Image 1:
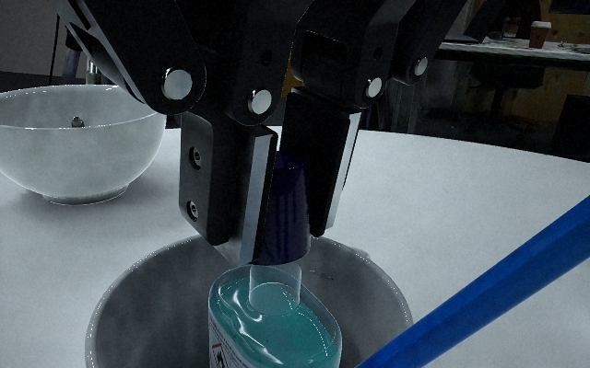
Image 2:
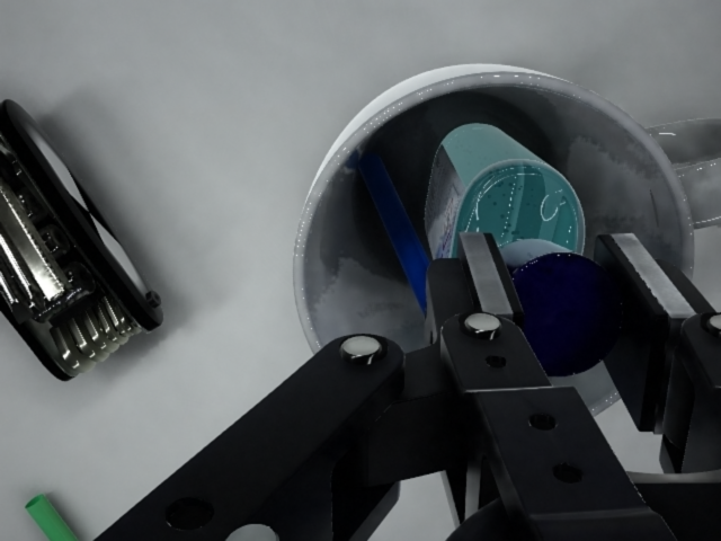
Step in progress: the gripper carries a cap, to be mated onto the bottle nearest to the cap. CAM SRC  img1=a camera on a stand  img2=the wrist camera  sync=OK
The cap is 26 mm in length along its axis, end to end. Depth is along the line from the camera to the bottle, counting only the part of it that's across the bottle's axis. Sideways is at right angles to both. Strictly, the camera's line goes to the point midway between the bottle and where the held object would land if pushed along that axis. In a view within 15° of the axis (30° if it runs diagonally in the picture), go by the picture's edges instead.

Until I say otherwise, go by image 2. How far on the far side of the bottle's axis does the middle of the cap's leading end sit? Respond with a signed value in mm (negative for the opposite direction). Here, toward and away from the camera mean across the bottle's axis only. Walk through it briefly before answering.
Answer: Image 2: leading end at [530, 291], bottle at [520, 275]
Image 1: leading end at [271, 248], bottle at [275, 298]
Let g be the gap along the axis, d the offset away from image 2's camera, and s the offset to the right in image 2
s ≈ 0.2 mm
In image 2 it looks 4.0 mm out along the axis: 0.34 g + 0.94 d = 4.0
In image 1 it looks 13.9 mm out along the axis: 0.78 g - 0.18 d + 0.6 s = 13.9
Solving: g = 17.2 mm, d = -2.0 mm
=> -2.0

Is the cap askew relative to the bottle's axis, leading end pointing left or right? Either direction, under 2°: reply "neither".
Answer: left

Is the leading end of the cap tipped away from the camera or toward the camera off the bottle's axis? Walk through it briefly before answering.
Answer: If it were straight, the cap would be seen about 21° from end-on
It's seen about 15° from end-on
Its back end leans 21 - 15 = 6° toward the camera, so its leading end points away from the camera
=> away
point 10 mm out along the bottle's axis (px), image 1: [276, 270]
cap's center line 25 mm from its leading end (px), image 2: [559, 314]
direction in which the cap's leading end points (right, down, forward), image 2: [0.00, -0.14, 0.99]
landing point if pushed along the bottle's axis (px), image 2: [516, 267]
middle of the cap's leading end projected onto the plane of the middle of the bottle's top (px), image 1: [269, 296]
